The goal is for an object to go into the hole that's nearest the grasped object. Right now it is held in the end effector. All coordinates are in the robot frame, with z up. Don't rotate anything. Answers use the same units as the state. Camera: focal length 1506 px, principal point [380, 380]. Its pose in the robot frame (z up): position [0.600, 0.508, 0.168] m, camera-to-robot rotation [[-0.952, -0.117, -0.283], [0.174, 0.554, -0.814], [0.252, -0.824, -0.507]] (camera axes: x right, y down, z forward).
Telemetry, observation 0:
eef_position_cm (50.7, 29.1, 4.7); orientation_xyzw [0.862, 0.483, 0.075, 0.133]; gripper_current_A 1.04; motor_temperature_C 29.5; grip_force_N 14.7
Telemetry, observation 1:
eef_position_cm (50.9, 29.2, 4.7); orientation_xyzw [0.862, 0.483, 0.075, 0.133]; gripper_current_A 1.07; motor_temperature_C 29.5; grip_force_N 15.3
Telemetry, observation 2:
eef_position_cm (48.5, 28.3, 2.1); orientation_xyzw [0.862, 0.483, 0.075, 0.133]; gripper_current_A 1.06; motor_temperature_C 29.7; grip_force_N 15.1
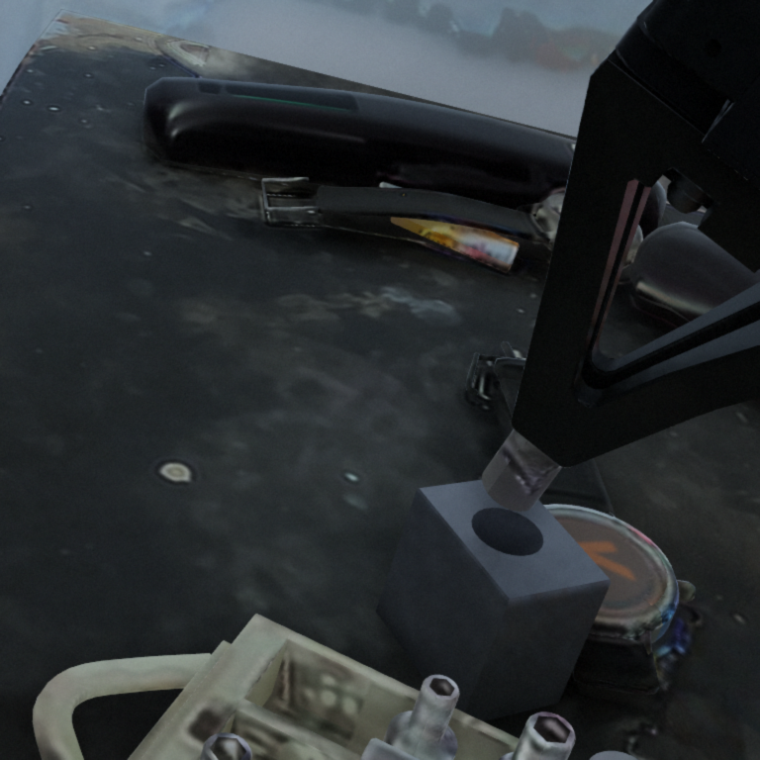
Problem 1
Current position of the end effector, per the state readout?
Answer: (48.5, 28.3, 2.1)
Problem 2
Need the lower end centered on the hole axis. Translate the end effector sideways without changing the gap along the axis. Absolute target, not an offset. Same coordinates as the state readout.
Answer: (48.5, 28.9, 2.1)
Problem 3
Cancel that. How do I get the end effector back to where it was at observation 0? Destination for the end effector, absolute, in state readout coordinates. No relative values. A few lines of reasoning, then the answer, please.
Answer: Now at (48.5, 28.3, 2.1)
Move by (2.2, 0.8, 2.6)
x: 48.5 + 2.2 = 50.7
y: 28.3 + 0.8 = 29.1
z: 2.1 + 2.6 = 4.7
=> (50.7, 29.1, 4.7)
